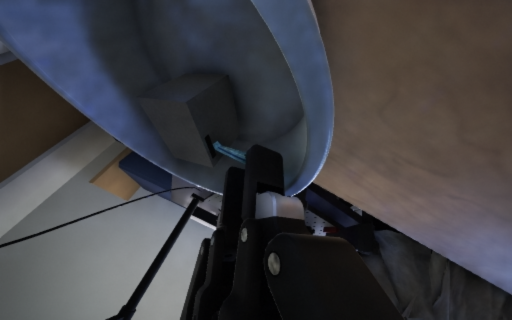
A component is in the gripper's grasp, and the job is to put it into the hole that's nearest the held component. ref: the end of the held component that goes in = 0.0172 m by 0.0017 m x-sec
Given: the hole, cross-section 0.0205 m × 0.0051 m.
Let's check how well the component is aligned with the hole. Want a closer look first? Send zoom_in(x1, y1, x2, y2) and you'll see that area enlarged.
zoom_in(190, 100, 290, 200)
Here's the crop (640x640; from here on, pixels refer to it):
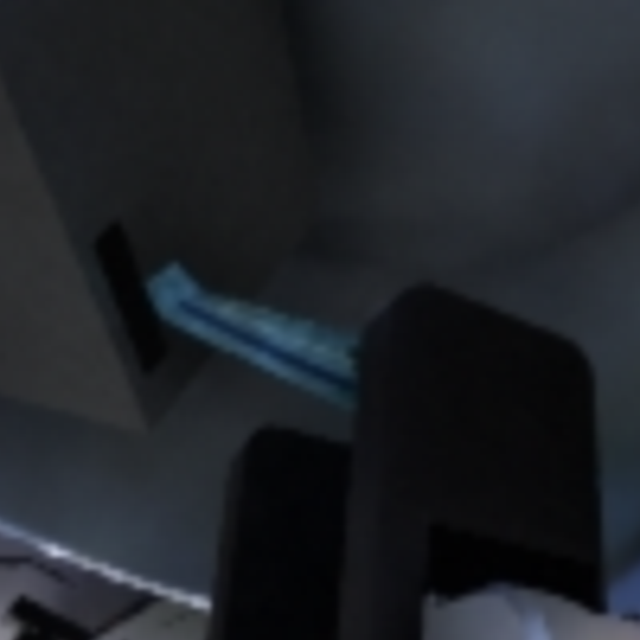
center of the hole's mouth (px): [133, 302]
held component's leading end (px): [149, 287]
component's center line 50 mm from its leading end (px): [550, 459]
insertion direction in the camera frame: [-0.92, -0.21, 0.32]
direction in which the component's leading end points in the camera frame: [-0.88, -0.37, 0.30]
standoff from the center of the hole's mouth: 3 mm
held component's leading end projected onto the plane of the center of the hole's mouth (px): [129, 283]
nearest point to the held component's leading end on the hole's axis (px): [153, 306]
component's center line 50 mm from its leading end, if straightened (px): [575, 378]
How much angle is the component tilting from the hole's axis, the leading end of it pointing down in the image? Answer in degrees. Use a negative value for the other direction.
-9.7
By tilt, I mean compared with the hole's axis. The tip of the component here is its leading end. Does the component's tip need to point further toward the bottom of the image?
Yes
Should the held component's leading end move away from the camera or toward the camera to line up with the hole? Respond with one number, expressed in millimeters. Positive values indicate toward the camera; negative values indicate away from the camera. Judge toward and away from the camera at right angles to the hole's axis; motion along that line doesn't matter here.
-1
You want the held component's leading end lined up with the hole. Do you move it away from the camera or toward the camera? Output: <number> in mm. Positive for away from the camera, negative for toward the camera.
1
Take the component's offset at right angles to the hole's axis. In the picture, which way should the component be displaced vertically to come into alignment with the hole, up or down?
Down
